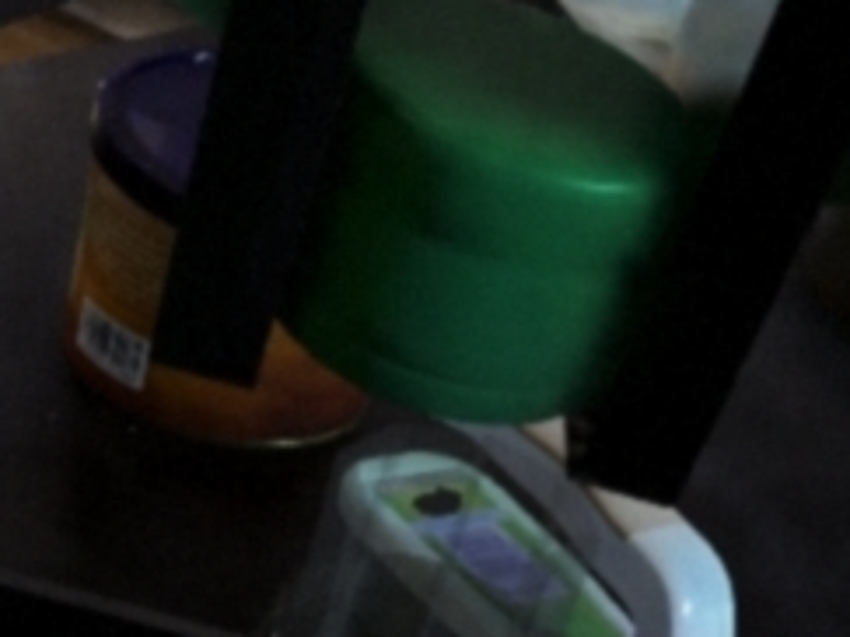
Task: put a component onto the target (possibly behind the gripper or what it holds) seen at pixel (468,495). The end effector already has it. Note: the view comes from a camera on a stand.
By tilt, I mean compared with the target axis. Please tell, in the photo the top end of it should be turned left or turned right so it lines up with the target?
left
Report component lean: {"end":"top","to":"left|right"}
{"end":"top","to":"right"}
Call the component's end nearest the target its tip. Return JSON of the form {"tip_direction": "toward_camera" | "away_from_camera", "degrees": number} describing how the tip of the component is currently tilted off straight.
{"tip_direction": "away_from_camera", "degrees": 5}
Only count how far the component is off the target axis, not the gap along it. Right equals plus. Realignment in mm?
6.3 mm
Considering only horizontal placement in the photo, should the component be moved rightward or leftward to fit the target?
It should be moved rightward.
